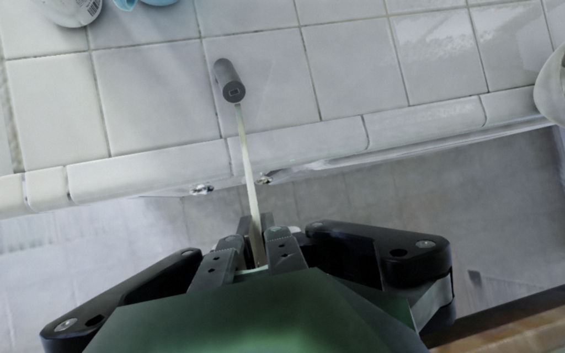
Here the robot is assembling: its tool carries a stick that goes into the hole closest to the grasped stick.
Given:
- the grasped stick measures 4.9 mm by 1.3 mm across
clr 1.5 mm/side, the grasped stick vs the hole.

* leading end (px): (237, 104)
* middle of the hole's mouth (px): (234, 92)
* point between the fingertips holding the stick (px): (259, 230)
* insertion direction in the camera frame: [-0.30, -0.60, 0.74]
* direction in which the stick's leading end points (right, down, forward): [-0.19, -0.72, 0.66]
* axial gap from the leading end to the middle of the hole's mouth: 4.5 mm
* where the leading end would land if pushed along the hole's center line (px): (236, 102)
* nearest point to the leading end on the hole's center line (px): (235, 94)
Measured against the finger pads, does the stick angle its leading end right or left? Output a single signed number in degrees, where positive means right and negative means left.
-1
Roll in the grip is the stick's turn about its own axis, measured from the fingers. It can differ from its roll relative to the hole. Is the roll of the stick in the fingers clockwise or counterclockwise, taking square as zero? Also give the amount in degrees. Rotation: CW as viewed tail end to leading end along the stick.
Unclear from this view: somewhere between 19° clockwise and 24° counterclockwise. A closer look or another angle would help.
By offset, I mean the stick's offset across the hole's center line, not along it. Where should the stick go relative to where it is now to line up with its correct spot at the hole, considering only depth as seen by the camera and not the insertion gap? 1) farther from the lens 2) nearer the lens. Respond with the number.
2
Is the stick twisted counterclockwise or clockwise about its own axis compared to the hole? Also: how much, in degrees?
Unclear from this view: somewhere between 21° clockwise and 22° counterclockwise. A closer look or another angle would help.
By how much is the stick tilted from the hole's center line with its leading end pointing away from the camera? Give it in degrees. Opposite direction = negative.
-6
